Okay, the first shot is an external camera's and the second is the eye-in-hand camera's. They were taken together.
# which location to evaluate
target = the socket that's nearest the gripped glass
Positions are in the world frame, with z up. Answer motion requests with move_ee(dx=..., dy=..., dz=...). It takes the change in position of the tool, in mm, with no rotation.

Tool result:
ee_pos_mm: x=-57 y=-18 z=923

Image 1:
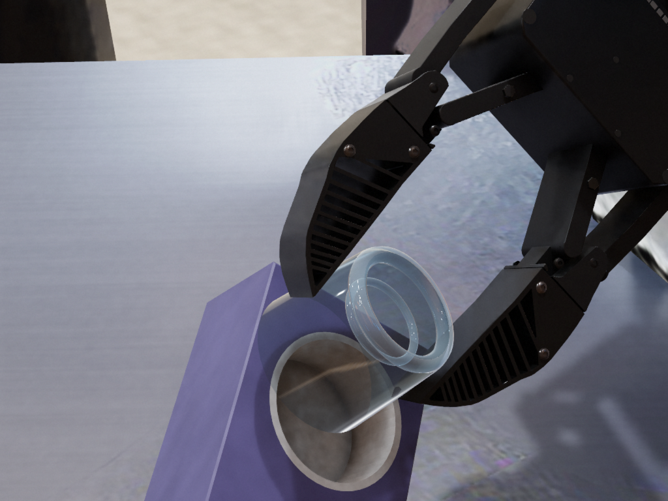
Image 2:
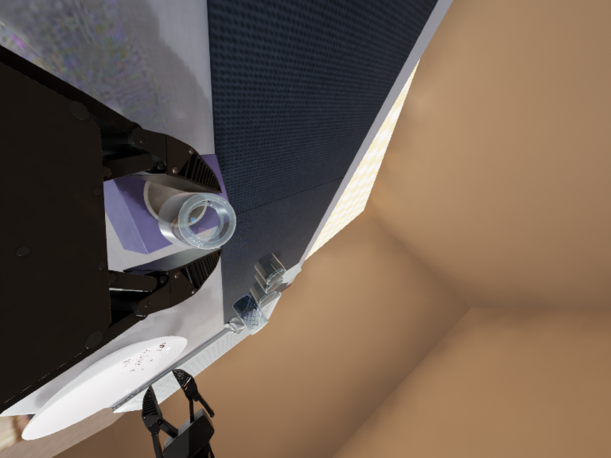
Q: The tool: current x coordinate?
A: -57 mm
